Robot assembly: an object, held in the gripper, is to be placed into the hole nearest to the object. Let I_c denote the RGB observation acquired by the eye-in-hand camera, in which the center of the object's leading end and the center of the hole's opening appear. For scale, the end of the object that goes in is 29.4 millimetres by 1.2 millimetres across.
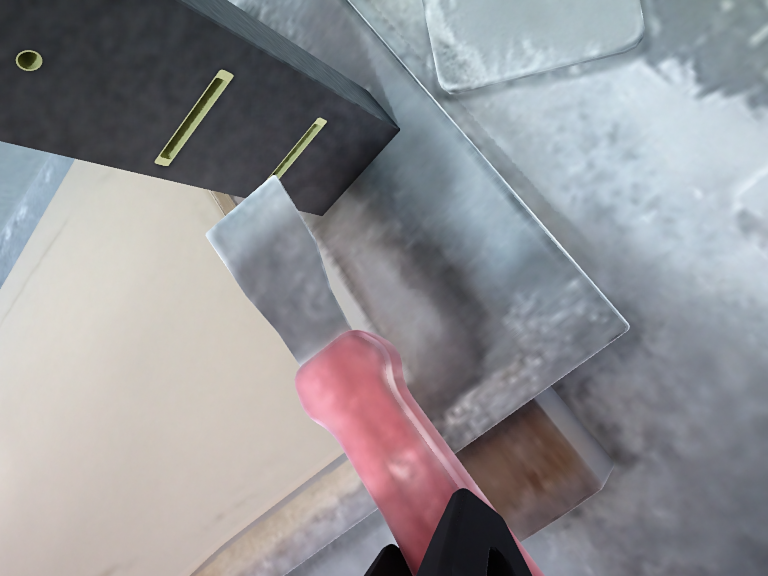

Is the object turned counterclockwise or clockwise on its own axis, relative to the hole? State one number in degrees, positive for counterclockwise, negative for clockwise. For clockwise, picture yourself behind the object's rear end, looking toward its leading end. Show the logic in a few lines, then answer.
Across its leading end, its midline runs from (206,233) to (273,173)
Matched to the hole, that would run from (212,235) to (267,170)
So it's rolled about 11° clockwise
So: -11
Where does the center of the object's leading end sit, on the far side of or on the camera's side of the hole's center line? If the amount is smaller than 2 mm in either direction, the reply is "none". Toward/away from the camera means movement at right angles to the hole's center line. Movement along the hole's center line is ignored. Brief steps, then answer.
Leading end at (239,204), hole at (192,120)
Gap along the axis ≈ 31.7 mm
Pushed straight in, it lands at (193,134)
Its miss has a component of 12.8 px away from the camera
Scale that way ≈ 2.3 px/mm
Offset = 12.8 / 2.3 = 5.6 mm
So: far side
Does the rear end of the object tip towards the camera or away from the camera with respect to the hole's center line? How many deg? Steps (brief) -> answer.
If it were straight, the object would be seen about 55° from end-on
It's seen about 56° from end-on
Its rear end leans 56 - 55 = 1° away from the camera, so its leading end points towards the camera
So: 1° away
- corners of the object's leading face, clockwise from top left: (204,233), (272,172), (274,174), (207,234)
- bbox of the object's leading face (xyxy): [204, 172, 274, 234]
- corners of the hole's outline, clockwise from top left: (216,76), (228,82), (171,159), (159,156)
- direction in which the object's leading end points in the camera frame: [-0.54, -0.78, 0.33]
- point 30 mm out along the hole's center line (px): (237,186)
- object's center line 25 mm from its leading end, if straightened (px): (279,265)
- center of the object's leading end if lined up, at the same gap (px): (240,190)
